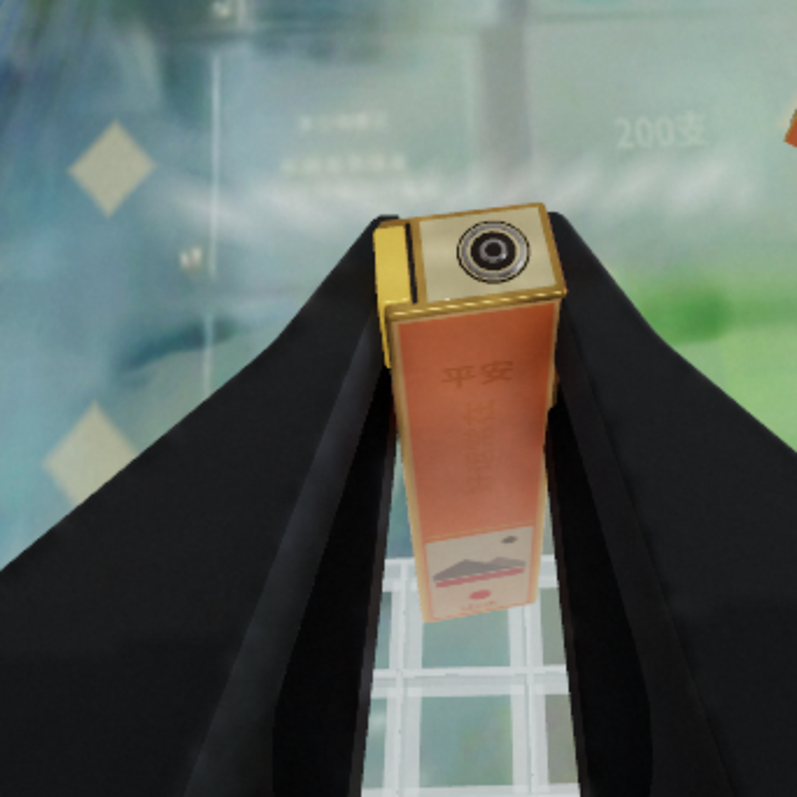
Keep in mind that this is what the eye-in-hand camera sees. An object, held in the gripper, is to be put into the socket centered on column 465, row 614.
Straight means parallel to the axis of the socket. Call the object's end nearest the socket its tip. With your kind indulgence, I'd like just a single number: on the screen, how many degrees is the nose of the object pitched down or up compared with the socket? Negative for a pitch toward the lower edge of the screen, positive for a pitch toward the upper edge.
-9°
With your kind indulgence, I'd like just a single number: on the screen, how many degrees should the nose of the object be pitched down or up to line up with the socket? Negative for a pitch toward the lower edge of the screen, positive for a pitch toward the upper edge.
+9°
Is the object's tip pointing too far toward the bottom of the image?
Yes
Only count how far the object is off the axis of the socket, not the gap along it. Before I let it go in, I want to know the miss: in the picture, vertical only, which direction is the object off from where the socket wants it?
Up
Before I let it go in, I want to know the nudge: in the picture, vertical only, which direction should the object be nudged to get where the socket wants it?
Down
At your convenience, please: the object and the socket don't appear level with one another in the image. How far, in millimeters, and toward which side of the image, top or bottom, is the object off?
Toward the top, 4.8 mm
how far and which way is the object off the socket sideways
1.5 mm right
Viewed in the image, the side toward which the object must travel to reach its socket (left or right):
Left
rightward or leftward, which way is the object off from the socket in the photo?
rightward
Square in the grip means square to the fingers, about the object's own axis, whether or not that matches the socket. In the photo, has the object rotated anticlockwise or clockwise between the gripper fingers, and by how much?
It has rotated 8° anticlockwise between the fingers.
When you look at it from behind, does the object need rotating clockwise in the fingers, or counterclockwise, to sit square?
clockwise
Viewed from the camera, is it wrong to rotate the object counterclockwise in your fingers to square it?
Yes
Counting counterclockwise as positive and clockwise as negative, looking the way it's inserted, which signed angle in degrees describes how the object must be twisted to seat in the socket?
-7°
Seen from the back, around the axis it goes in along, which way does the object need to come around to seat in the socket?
Clockwise
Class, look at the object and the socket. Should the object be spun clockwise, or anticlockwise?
clockwise
